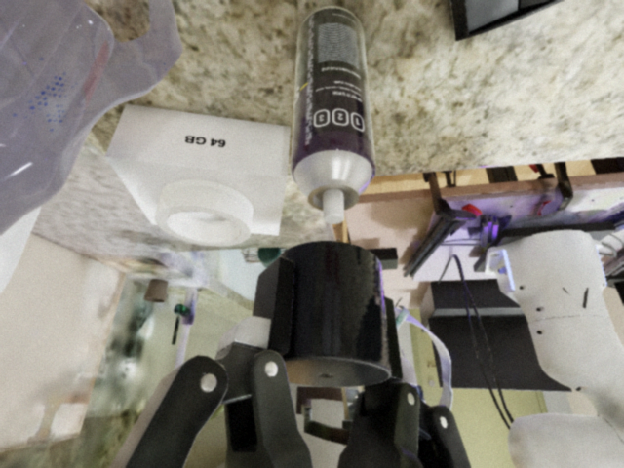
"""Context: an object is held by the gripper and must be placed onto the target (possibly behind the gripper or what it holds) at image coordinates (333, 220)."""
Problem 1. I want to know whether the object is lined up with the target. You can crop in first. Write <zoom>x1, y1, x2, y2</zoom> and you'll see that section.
<zoom>220, 190, 450, 420</zoom>
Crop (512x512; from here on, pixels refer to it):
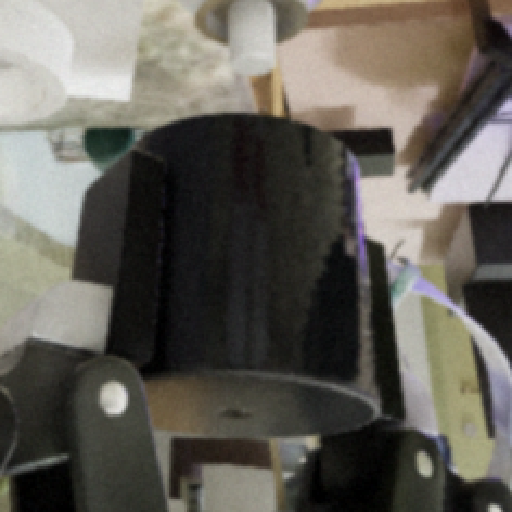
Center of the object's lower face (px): (239, 179)
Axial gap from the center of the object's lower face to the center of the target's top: 33.1 mm
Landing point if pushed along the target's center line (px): (238, 48)
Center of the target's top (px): (251, 67)
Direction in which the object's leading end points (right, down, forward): [0.05, -0.81, 0.59]
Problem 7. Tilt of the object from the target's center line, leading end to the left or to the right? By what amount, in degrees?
1 degree right
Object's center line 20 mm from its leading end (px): (237, 266)
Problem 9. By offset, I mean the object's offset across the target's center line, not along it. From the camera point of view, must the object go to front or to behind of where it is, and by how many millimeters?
To behind, 9.7 mm
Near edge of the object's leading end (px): (237, 111)
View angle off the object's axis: 61 degrees
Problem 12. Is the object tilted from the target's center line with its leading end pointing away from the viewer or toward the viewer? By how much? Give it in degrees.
11 degrees away
